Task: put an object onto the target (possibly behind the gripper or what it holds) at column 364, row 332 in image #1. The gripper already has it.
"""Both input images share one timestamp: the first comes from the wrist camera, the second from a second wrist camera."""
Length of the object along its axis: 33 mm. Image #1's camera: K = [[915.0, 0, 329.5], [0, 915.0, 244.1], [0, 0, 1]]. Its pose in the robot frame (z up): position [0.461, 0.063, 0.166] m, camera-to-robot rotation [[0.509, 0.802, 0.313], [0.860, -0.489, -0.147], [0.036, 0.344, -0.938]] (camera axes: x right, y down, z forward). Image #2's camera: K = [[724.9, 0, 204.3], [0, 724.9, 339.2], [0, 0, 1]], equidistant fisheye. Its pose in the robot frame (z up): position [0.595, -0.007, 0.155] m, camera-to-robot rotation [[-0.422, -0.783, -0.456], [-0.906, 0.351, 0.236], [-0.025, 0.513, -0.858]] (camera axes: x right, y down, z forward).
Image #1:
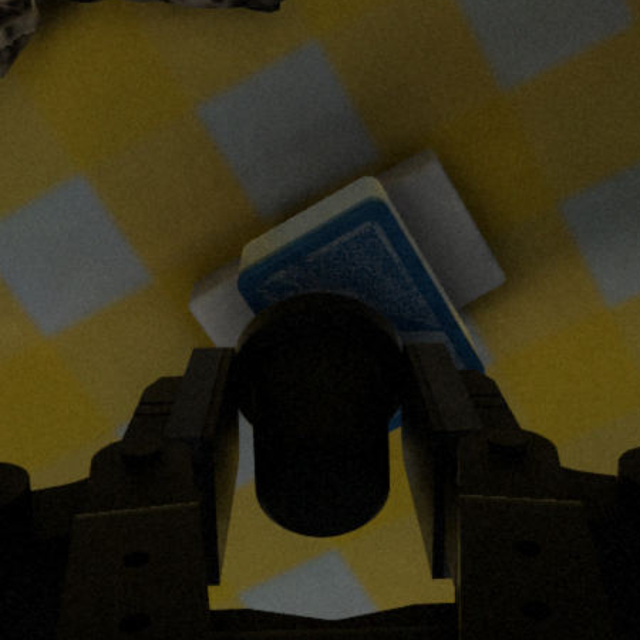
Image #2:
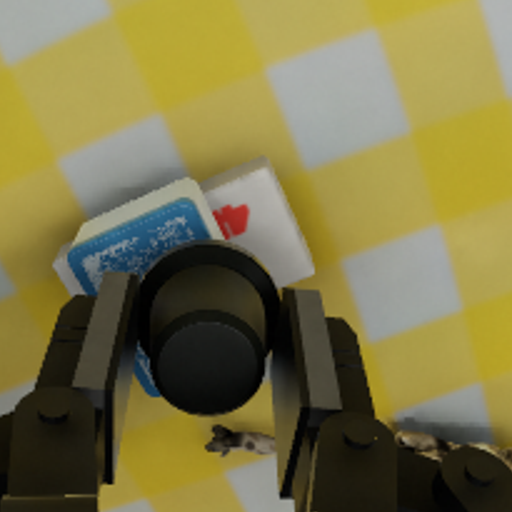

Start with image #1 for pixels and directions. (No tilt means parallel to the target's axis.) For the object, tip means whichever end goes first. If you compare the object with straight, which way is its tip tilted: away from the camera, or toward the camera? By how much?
Toward the camera, 10 degrees
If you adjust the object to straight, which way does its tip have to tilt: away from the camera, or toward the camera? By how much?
Away from the camera, 10 degrees
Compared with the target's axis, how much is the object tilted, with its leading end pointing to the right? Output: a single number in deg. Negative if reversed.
1
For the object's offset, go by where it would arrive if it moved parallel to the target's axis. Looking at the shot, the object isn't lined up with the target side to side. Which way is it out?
Left
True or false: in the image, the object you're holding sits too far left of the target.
True
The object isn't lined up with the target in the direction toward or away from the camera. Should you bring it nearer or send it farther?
Nearer
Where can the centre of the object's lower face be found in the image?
(319, 361)
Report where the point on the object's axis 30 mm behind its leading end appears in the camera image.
(323, 481)
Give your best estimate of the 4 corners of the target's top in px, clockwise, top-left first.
(229, 281), (380, 194), (492, 380), (349, 456)
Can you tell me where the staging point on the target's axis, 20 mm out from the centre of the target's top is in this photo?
(373, 385)
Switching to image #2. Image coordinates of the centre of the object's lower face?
(207, 307)
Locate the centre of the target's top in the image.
(168, 307)
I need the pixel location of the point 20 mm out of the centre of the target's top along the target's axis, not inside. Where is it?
(161, 355)
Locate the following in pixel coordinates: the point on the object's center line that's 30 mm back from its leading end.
(207, 361)
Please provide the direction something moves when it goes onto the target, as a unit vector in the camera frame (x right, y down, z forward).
[0.02, -0.51, 0.86]
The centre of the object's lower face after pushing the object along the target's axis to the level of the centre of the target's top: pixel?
(207, 297)
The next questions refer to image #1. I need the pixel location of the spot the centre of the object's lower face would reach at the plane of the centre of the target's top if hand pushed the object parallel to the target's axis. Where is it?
(318, 349)
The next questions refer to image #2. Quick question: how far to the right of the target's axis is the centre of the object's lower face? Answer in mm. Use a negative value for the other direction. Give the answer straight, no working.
8.5
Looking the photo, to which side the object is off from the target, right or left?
Right
